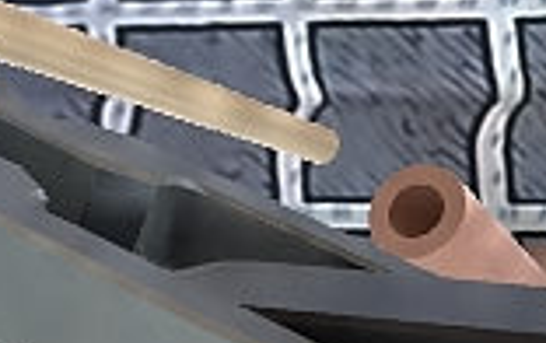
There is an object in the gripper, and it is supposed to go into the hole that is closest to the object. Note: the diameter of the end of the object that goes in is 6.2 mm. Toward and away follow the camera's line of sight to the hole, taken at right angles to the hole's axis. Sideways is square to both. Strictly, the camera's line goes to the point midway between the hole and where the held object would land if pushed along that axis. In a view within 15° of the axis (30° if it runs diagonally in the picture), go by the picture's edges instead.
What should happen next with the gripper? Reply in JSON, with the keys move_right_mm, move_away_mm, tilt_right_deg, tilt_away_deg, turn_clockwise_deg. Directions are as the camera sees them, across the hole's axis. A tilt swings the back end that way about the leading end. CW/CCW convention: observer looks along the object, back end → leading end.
{"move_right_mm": 3.0, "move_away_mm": -7.8, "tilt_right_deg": 12, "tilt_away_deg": 12, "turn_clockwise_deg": 0}

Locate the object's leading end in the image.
(325, 146)

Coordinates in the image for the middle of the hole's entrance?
(416, 210)

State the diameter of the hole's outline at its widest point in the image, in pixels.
60 px

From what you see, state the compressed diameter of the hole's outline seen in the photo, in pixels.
50 px

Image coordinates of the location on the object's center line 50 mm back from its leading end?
(163, 88)

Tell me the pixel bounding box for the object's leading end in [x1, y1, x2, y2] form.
[308, 128, 342, 164]

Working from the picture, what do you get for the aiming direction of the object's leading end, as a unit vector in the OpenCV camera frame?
[0.60, 0.21, 0.77]

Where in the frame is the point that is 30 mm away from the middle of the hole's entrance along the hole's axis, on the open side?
(335, 129)

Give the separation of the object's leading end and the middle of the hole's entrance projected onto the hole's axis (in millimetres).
18.6 mm

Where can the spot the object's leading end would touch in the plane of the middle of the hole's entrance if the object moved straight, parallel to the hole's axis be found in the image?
(374, 195)

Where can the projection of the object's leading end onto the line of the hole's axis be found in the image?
(367, 161)
